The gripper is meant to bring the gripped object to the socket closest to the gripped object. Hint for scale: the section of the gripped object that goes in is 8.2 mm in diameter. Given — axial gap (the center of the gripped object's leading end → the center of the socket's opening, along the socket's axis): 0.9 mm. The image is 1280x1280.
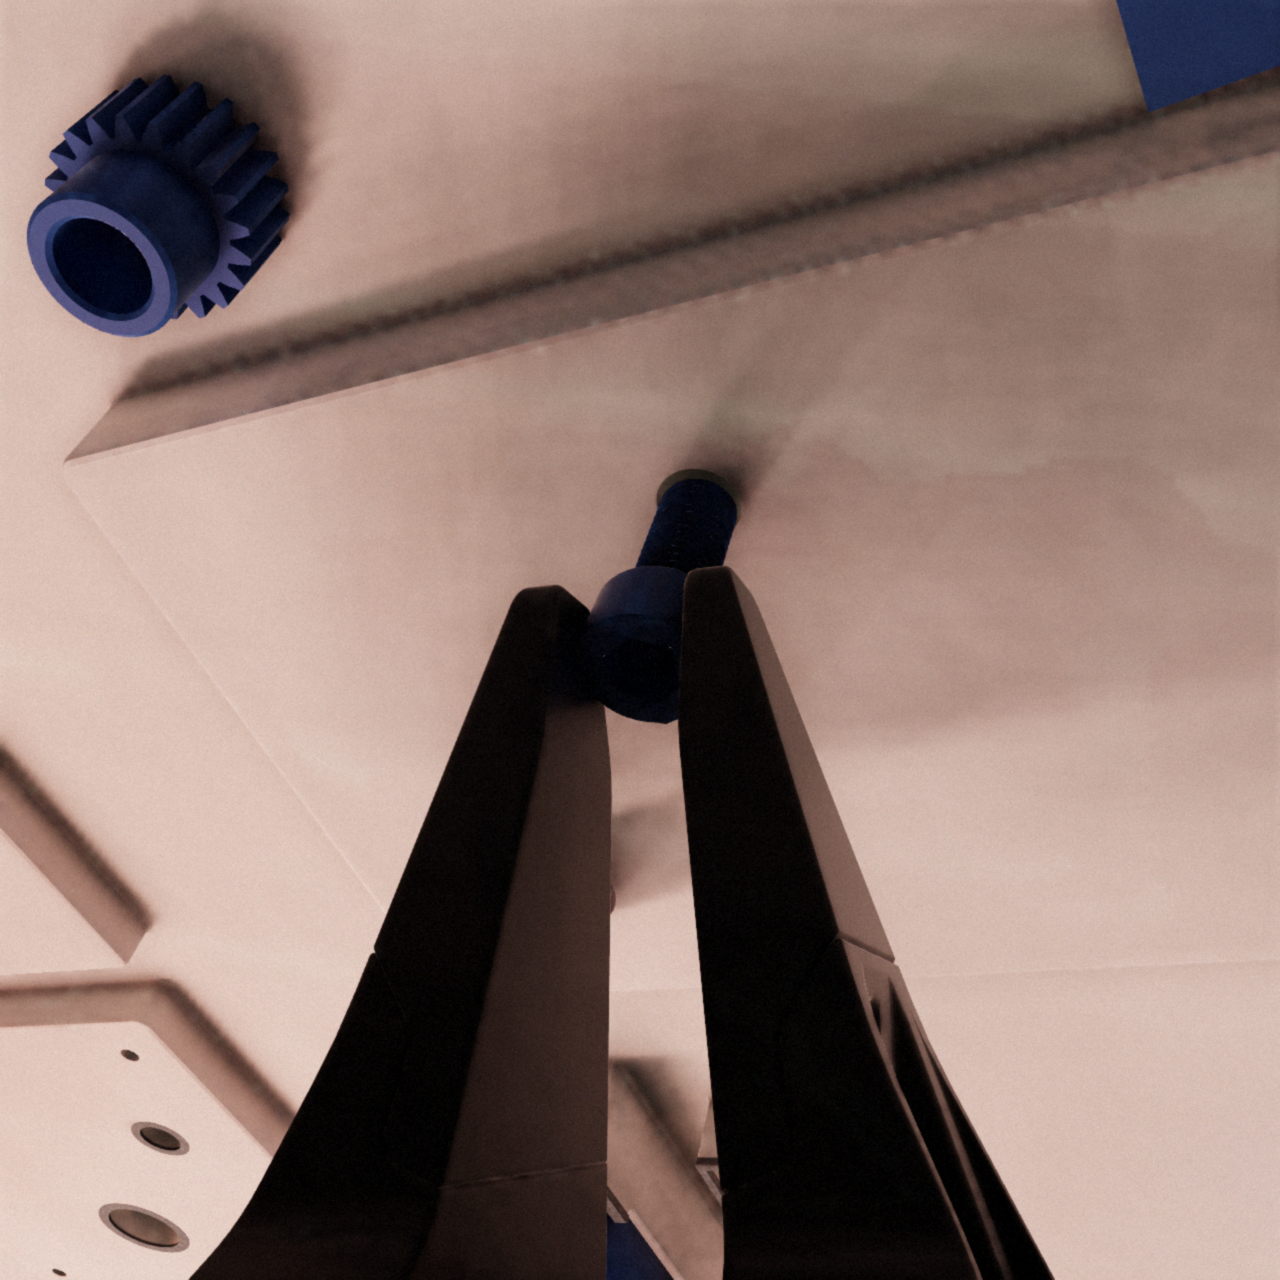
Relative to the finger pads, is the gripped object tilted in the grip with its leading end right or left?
right
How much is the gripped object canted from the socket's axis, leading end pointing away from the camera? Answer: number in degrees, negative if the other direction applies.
+5
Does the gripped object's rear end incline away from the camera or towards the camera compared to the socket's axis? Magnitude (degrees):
towards, 5°
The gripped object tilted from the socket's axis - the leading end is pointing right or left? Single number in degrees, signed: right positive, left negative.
+1
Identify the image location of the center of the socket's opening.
(698, 505)
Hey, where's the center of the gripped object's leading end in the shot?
(699, 509)
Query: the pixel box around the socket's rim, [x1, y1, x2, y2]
[657, 469, 740, 538]
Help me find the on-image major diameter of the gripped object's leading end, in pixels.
78 px
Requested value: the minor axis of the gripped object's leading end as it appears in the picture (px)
64 px
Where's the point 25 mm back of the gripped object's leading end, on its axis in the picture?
(647, 651)
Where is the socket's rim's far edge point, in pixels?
(688, 536)
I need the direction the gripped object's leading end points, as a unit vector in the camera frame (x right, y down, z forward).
[0.22, -0.59, 0.77]
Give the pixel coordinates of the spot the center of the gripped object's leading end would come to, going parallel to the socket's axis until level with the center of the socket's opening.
(700, 504)
